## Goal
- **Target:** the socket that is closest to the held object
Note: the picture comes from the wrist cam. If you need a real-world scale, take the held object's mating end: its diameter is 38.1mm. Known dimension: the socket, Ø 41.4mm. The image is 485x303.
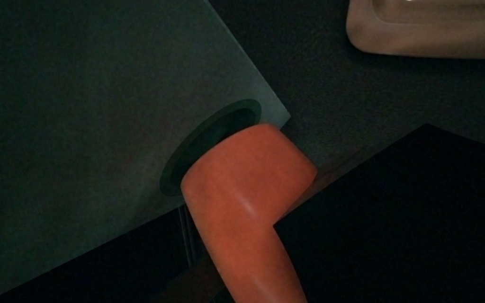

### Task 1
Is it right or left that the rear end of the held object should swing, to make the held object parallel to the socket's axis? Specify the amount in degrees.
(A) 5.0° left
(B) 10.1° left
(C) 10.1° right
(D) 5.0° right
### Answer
C

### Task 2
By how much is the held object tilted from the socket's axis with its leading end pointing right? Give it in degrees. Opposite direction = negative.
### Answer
+10.1

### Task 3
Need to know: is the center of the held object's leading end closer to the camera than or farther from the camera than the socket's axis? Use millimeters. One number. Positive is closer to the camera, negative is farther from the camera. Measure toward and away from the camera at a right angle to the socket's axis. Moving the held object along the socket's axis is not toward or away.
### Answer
+7.6

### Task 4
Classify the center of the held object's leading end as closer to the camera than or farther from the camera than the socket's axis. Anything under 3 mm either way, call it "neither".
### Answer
closer

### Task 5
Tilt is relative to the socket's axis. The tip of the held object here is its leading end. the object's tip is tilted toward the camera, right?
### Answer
no

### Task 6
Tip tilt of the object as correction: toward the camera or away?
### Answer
As correction, the tip should be tilted 2.9° toward the camera.

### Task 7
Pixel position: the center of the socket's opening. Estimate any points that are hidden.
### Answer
(218, 152)

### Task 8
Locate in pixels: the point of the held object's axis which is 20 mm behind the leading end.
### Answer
(267, 213)

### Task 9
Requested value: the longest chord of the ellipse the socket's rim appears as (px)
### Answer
111 px

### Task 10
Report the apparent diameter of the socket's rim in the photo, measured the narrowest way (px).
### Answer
40 px

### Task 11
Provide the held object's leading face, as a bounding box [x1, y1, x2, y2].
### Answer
[179, 121, 275, 192]

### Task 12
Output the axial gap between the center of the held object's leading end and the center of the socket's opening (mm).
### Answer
8.2 mm

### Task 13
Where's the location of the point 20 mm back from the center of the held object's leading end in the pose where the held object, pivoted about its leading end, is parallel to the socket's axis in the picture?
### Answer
(276, 205)

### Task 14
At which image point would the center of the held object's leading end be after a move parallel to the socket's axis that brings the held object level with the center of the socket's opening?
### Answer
(215, 144)
